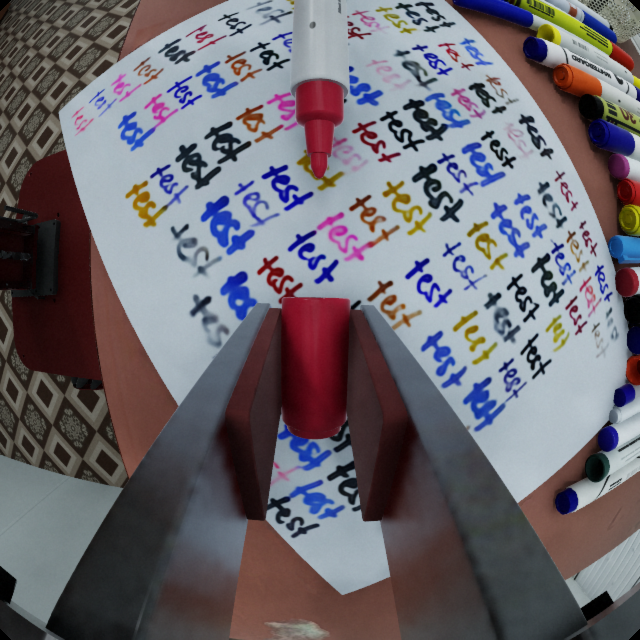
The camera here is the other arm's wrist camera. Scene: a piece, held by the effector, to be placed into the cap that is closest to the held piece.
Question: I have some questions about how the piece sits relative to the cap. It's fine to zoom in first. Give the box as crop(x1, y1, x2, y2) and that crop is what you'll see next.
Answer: crop(160, 40, 440, 320)
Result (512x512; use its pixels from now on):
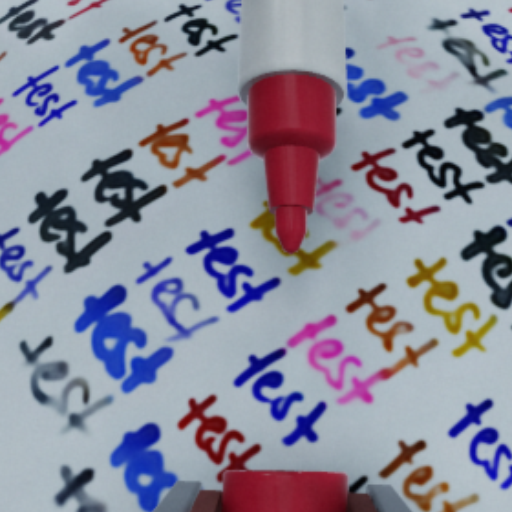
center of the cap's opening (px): (285, 471)
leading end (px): (290, 254)
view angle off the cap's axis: 89°
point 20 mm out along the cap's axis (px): (288, 320)
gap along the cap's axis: 31.2 mm
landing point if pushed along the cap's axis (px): (286, 470)
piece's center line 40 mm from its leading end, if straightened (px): (295, 50)

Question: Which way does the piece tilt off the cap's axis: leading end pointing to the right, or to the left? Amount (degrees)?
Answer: right, 1°

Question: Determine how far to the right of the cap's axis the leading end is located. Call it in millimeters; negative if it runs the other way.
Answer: +0.1

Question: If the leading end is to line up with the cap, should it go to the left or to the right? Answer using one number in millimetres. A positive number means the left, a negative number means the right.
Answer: +0.1

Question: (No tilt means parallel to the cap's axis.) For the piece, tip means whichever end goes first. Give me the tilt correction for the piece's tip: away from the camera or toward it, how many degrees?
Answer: Toward the camera, 8°

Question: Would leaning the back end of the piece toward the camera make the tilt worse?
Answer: Yes
